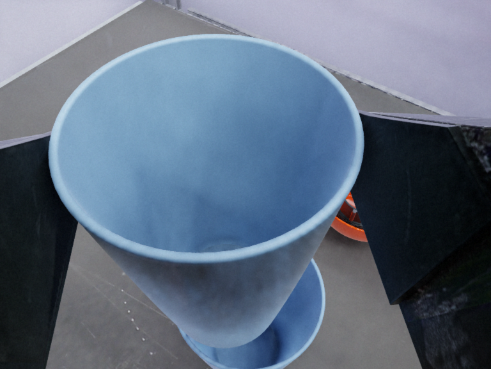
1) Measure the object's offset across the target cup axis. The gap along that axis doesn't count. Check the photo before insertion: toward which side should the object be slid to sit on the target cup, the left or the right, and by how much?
The right, 12.5 mm

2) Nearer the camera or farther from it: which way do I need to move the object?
Farther from it.

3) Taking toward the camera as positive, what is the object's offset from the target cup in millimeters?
8.0 mm
